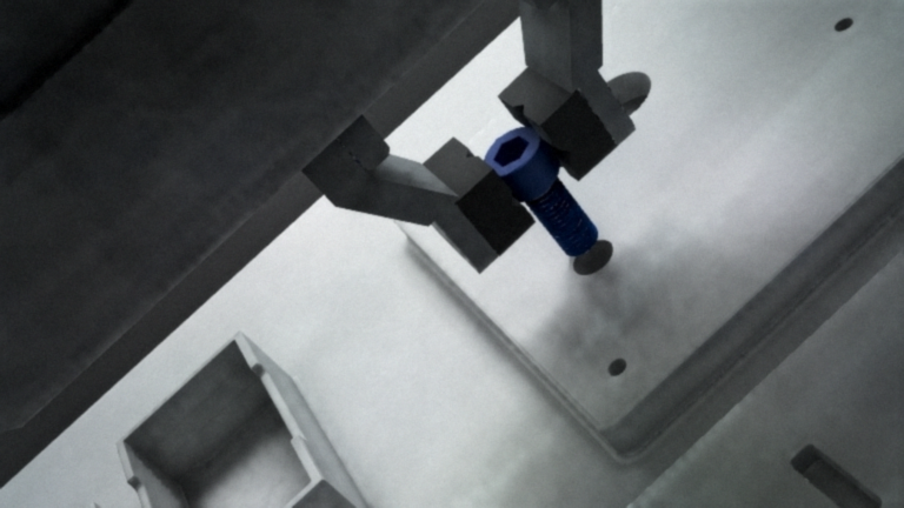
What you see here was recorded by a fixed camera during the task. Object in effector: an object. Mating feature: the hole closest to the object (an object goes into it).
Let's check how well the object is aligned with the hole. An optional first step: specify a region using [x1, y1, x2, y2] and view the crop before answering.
[470, 110, 660, 300]
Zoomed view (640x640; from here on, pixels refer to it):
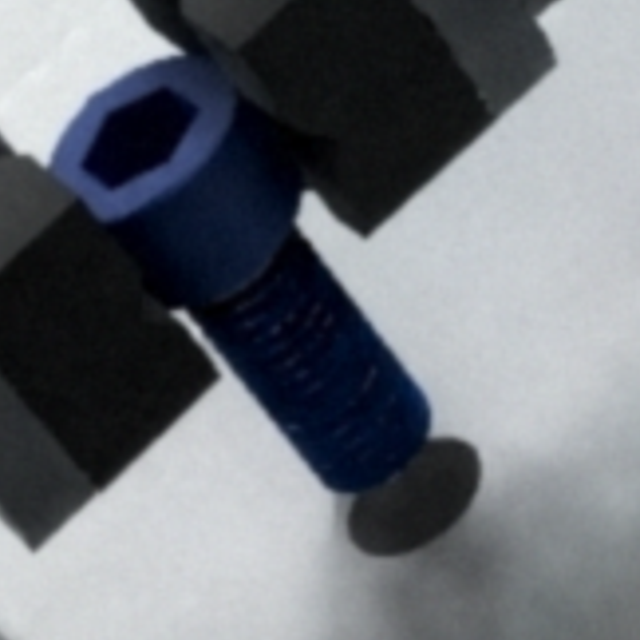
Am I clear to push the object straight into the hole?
No. Tilt the object's tail end 4 deg to the far side, pivoting on its lower end. Move the object 3.4 mm to the near side. Then guide it straight in.
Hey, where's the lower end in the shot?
[376, 443]
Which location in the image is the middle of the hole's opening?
[413, 495]
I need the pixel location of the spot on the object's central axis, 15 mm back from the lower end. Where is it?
[254, 285]
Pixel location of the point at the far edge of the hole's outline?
[386, 460]
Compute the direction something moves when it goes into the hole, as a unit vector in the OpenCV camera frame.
[0.56, 0.63, 0.54]
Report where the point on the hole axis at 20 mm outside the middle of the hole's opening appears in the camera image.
[239, 272]
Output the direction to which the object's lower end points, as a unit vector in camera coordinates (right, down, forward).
[0.53, 0.60, 0.60]
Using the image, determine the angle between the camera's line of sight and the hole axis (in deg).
53
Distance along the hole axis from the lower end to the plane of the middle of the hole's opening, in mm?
2.2 mm
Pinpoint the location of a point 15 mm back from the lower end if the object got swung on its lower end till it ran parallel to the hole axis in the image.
[247, 276]
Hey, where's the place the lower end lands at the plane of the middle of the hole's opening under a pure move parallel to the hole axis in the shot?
[394, 467]
